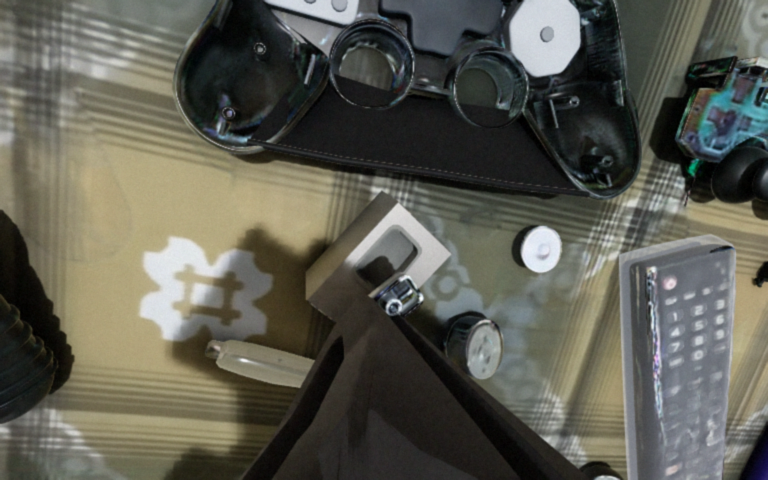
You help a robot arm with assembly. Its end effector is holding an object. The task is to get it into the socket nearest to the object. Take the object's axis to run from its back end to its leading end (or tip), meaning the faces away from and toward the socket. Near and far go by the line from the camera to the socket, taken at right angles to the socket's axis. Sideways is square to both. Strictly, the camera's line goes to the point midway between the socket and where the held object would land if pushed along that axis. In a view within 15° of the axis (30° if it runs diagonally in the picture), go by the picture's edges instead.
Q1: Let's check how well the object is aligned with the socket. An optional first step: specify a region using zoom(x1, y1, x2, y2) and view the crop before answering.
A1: zoom(260, 170, 440, 350)
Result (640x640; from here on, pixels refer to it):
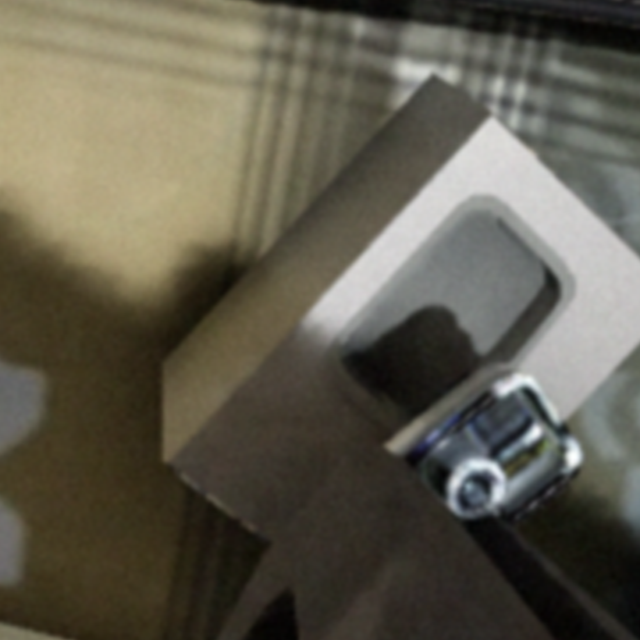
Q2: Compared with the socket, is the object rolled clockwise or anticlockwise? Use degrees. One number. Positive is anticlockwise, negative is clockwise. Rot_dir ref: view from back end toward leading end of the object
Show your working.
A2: Across its leading end, its midline runs from (351, 543) to (532, 398)
Matched to the socket, that would run from (368, 560) to (516, 381)
So it's rolled about 13° clockwise
Final answer: -13
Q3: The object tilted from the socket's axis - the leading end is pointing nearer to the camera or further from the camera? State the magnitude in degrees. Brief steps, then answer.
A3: If it were straight, the object would be seen about 27° from end-on
It's seen about 25° from end-on
Its back end leans 27 - 25 = 2° nearer to the camera, so its leading end points further from the camera
Final answer: Further, 2°
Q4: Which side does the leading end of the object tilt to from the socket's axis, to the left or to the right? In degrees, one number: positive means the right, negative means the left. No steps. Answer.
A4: -9
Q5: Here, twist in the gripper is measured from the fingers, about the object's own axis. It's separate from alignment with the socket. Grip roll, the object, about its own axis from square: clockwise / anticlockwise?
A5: Clockwise
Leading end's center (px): (443, 470)
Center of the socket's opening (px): (454, 324)
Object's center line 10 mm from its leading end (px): (484, 509)
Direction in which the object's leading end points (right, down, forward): [-0.31, -0.14, 0.94]
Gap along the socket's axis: 25.9 mm
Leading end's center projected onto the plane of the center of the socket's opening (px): (391, 365)
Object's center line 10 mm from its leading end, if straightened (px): (469, 524)
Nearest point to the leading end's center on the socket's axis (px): (519, 419)
